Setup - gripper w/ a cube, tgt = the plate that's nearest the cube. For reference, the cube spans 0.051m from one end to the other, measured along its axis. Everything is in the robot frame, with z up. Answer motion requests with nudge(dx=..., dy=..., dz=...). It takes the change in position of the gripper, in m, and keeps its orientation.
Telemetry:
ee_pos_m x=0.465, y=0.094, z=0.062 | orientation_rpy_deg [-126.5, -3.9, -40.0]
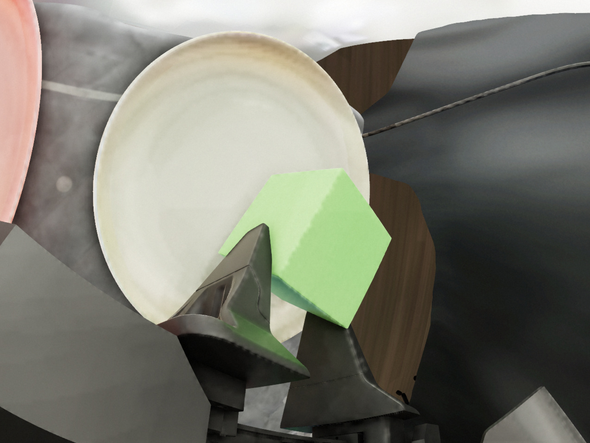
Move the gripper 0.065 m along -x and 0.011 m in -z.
nudge(dx=-0.065, dy=0.000, dz=-0.011)
